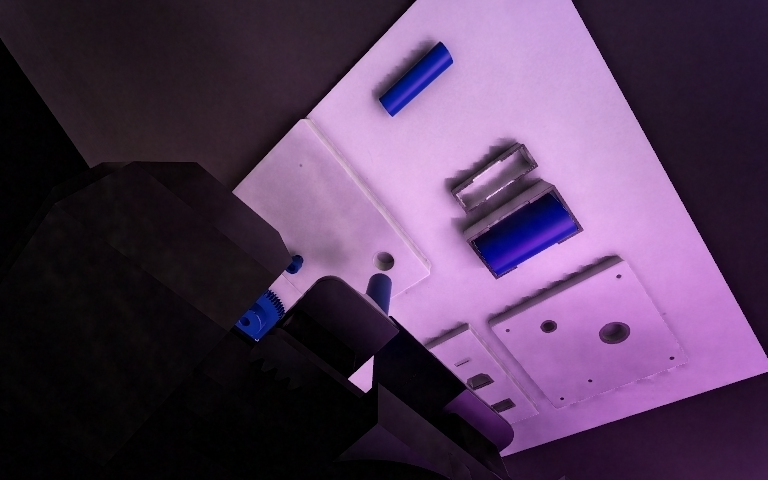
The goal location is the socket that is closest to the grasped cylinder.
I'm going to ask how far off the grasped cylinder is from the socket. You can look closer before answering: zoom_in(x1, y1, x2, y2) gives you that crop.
zoom_in(320, 230, 420, 330)
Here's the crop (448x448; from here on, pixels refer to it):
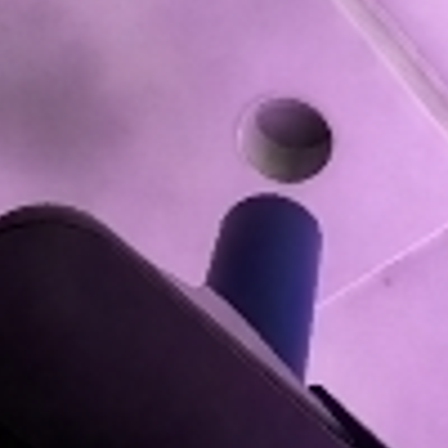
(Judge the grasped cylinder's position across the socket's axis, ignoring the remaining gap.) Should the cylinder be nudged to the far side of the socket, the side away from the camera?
Yes
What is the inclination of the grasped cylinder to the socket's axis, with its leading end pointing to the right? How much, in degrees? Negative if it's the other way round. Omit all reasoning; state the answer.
-3
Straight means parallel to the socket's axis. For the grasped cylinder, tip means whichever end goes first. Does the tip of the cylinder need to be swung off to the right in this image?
Yes.
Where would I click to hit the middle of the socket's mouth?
x=285, y=141
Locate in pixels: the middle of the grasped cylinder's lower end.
x=271, y=238
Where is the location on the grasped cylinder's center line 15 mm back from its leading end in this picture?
x=259, y=293
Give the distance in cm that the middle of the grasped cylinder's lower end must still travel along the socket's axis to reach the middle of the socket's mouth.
3.82 cm
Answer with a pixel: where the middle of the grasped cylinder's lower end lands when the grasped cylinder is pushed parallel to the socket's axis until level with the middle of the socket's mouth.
x=305, y=130
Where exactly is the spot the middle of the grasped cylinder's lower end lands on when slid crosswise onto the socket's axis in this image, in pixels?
x=247, y=250
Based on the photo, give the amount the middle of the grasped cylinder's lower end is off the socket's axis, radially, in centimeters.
0.43
